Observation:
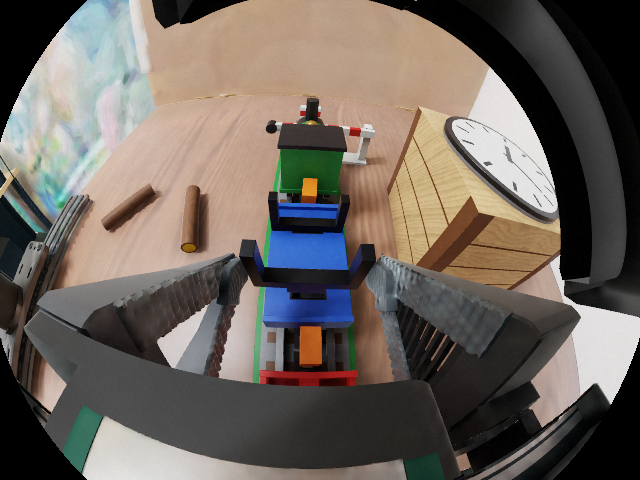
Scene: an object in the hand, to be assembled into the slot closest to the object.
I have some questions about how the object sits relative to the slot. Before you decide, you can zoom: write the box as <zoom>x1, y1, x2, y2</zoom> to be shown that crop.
<zoom>240, 210, 360, 330</zoom>
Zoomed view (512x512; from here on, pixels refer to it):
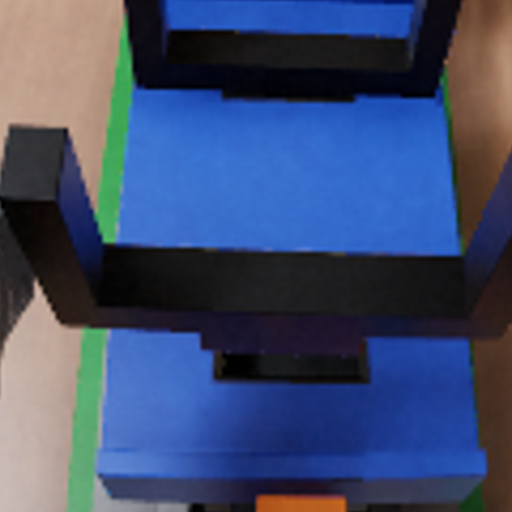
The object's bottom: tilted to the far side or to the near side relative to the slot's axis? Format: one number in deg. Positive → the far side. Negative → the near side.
3
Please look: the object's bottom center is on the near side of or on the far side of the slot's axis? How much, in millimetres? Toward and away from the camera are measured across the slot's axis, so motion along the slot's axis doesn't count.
near side, 6.8 mm
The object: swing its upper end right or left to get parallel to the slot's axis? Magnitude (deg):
0 degrees
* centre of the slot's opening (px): [290, 346]
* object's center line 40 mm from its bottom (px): [290, 186]
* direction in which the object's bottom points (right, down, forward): [-0.08, 0.52, 0.85]
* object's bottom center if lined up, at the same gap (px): [298, 285]
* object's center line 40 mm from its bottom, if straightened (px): [295, 168]
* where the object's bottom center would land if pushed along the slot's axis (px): [275, 387]
